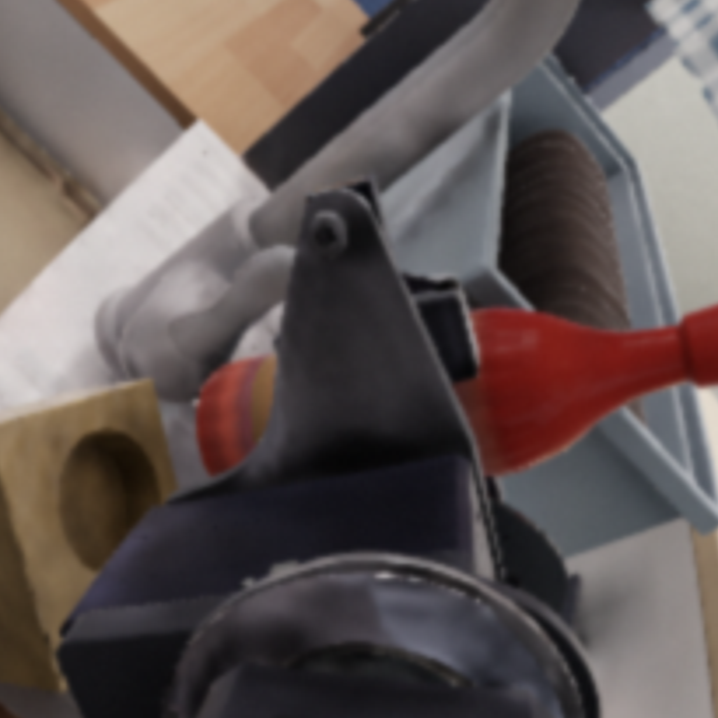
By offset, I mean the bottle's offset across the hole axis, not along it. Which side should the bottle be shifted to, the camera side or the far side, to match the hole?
The camera side, 15.8 mm.
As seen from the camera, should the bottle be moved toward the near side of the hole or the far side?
near
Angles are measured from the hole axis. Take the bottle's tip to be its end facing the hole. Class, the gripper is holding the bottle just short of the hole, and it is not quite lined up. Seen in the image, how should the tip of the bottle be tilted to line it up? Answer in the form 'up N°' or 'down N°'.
up 2°
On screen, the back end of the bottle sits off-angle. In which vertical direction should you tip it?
Down
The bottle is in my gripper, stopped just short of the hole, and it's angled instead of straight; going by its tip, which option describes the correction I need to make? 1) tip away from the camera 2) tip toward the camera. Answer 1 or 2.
1
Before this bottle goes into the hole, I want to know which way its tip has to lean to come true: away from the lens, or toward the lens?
Away from the lens
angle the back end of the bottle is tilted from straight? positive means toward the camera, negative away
-5°
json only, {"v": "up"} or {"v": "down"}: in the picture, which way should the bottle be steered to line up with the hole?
{"v": "down"}
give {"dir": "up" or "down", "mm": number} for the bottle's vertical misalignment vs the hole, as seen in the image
{"dir": "up", "mm": 13.1}
